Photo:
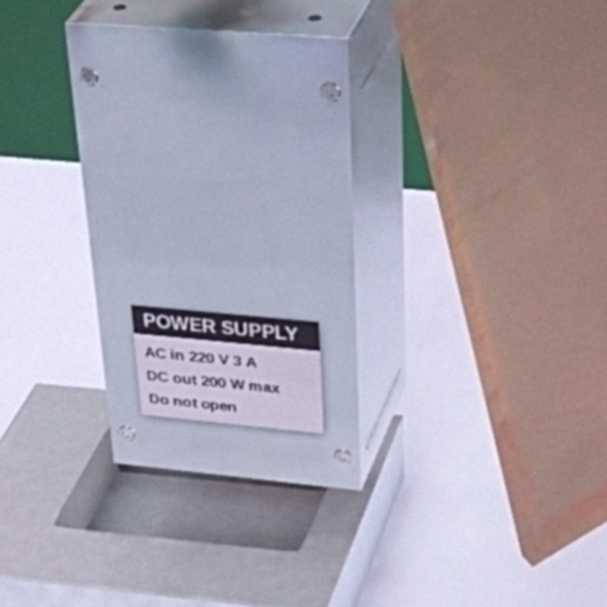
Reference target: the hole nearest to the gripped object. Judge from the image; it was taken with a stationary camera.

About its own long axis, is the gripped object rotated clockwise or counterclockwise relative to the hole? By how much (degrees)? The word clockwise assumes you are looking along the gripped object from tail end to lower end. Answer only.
0.9 degrees clockwise
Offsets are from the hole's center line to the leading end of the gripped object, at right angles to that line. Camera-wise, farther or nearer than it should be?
Nearer
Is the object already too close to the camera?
Yes
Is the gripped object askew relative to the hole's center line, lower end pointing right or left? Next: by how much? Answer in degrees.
0.4 degrees left
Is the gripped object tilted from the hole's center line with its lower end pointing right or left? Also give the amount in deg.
0.4 degrees left
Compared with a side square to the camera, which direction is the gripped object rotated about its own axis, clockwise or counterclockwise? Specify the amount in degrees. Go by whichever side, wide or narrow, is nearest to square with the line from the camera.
17.6 degrees clockwise
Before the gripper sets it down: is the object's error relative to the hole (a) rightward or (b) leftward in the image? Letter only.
a
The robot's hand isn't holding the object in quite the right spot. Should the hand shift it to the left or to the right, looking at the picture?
It should shift it to the left.
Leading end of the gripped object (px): [262, 424]
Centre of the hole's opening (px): [201, 483]
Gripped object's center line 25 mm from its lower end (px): [258, 359]
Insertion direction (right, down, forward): [0.07, 0.78, 0.62]
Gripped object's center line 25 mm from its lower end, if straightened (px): [257, 359]
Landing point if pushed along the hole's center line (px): [267, 496]
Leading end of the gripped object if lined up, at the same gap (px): [194, 412]
